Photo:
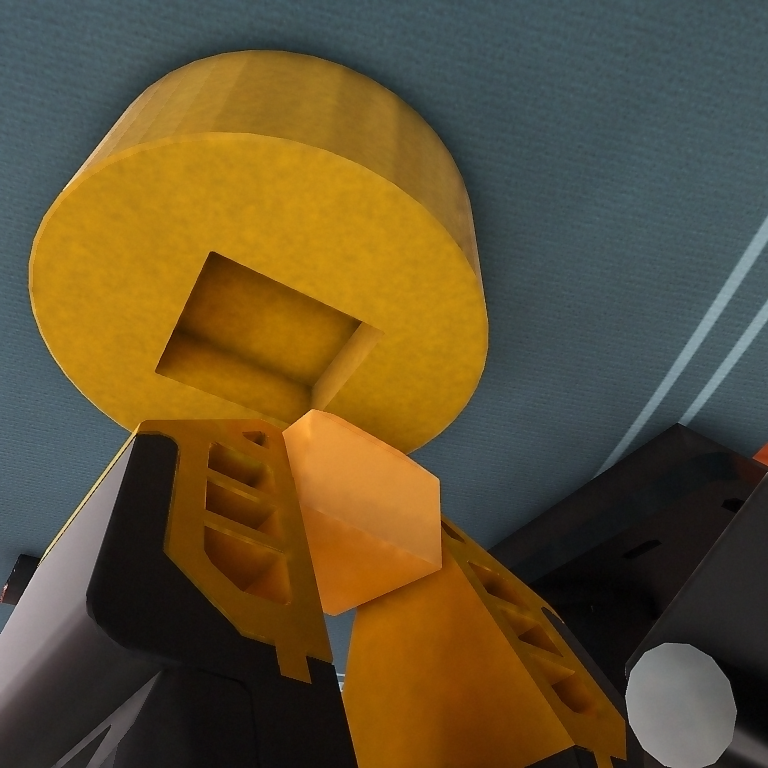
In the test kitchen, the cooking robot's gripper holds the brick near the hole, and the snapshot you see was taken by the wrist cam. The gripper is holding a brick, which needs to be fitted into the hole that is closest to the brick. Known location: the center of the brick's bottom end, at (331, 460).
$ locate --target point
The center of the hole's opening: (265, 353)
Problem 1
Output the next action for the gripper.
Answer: Twist the brick 10° anticlockwise, as seen from its tail end. Move the brick 17 mm to the left and 13 mm toward the viewer. Then guide it straight in.

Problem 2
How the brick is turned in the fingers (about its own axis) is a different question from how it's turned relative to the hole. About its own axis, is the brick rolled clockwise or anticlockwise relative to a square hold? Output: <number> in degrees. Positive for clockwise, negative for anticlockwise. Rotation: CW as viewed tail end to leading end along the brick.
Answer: 3

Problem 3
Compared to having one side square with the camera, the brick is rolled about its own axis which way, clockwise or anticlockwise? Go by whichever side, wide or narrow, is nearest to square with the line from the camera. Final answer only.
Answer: Clockwise

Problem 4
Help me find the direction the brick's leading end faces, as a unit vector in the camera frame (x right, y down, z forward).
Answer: [0.04, -0.74, 0.68]

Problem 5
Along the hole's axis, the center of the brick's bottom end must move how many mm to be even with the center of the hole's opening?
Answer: 16 mm

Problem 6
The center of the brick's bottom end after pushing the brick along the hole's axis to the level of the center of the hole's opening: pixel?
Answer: (337, 404)
